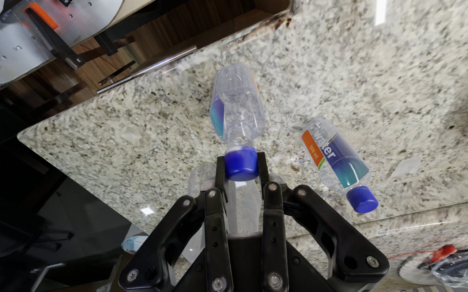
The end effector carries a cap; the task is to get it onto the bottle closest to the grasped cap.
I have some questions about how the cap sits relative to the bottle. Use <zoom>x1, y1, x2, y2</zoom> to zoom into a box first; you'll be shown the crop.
<zoom>200, 110, 300, 210</zoom>
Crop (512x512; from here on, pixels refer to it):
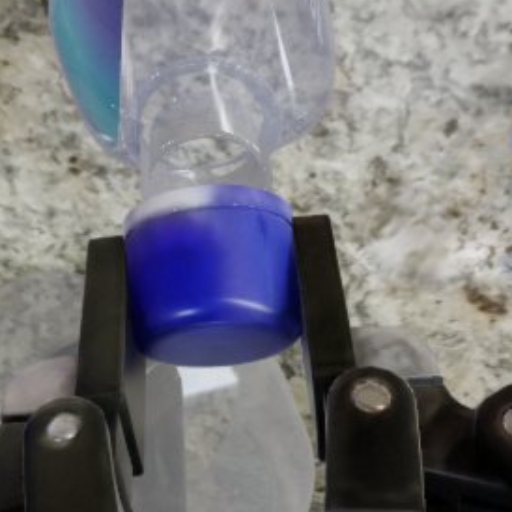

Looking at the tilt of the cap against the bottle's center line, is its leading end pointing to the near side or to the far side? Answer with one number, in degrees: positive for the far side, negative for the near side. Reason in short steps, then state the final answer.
If it were straight, the cap would be seen about 40° from end-on
It's seen about 65° from end-on
Its rear end leans 65 - 40 = 25° to the far side, so its leading end points to the near side
=> -25

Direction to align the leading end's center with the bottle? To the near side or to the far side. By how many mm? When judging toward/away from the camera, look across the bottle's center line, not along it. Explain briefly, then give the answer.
Leading end at (207, 222), bottle at (207, 185)
Gap along the axis ≈ 11.4 mm
Pushed straight on, it lands at (204, 183)
Its miss has a component of 2.1 px to the near side
Scale that way ≈ 4.17 px/mm
Offset = 2.1 / 4.17 = 0.5 mm
=> 0.5 mm to the far side

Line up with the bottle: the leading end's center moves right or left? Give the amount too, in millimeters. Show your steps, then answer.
Leading end at (207, 222), bottle at (207, 185)
Gap along the axis ≈ 11.4 mm
Pushed straight on, it lands at (204, 183)
Its miss has a component of 2.5 px left
Scale that way ≈ 5.29 px/mm
Offset = 2.5 / 5.29 = 0.5 mm
=> 0.5 mm right

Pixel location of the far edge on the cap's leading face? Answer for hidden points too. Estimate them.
(210, 254)

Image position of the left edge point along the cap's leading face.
(122, 229)

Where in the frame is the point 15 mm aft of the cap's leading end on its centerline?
(214, 300)

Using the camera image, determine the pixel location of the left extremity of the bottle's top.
(140, 190)

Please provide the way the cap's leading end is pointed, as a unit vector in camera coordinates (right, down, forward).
[-0.06, -0.89, 0.45]
